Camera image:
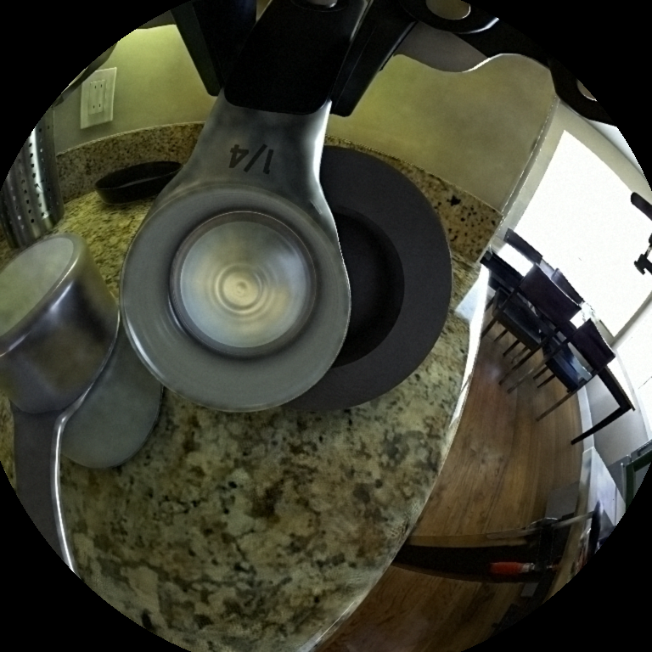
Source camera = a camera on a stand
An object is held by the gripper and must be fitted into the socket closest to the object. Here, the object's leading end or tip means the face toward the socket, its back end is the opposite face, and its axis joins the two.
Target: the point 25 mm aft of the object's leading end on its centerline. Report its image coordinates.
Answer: (223, 314)

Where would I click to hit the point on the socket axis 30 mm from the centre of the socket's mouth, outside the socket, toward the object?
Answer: (329, 316)

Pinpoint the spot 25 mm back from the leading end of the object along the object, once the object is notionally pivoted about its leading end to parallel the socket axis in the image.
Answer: (214, 307)

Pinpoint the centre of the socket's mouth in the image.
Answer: (321, 291)

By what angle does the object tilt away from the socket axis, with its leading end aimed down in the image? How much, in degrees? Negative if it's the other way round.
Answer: -3.8

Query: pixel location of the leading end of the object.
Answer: (241, 287)

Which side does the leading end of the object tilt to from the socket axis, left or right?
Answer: Left

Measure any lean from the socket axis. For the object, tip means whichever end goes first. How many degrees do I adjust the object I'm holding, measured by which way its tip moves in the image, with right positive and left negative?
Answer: 5.0°

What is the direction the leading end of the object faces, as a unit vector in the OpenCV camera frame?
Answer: [-0.16, -0.39, 0.91]

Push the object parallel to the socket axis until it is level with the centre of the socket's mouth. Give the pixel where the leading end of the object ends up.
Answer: (246, 283)

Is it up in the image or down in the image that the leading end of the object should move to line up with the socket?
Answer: Down
